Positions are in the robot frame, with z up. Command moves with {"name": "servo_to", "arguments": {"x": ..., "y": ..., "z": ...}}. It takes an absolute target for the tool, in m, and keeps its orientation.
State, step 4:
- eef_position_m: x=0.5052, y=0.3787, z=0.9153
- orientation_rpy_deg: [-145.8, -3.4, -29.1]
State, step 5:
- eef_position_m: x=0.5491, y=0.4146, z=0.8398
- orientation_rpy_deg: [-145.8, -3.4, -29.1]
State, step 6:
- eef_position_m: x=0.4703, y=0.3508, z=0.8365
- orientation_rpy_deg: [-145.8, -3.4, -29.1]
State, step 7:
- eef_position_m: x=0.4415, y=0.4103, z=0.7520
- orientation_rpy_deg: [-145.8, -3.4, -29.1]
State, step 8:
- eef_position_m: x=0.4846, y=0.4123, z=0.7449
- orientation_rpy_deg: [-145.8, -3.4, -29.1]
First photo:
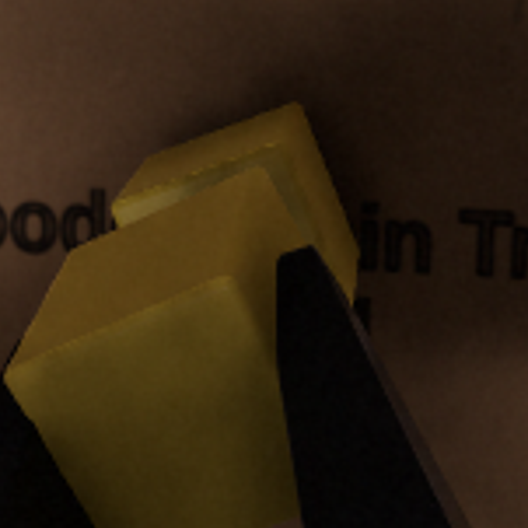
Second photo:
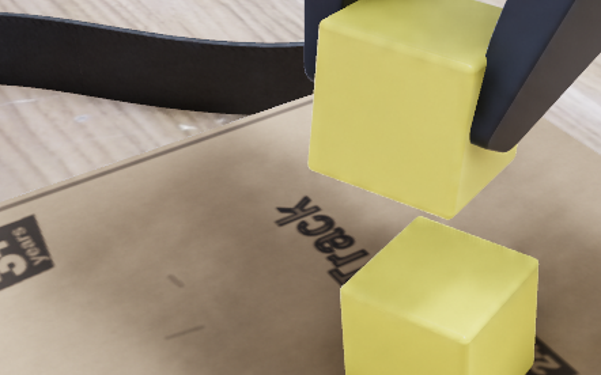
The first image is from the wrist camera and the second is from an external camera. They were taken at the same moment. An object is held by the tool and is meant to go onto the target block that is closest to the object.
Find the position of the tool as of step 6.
x=0.4703, y=0.3508, z=0.8365
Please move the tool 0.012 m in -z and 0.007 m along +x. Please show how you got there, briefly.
Now at x=0.4846, y=0.4123, z=0.7449
Move by x=0.0070, y=0.0000, z=-0.0120
x: 0.4846 + 0.0070 = 0.4916
y: 0.4123 + 0.0000 = 0.4123
z: 0.7449 - 0.0120 = 0.7329
Answer: {"name": "servo_to", "arguments": {"x": 0.4916, "y": 0.4123, "z": 0.7329}}
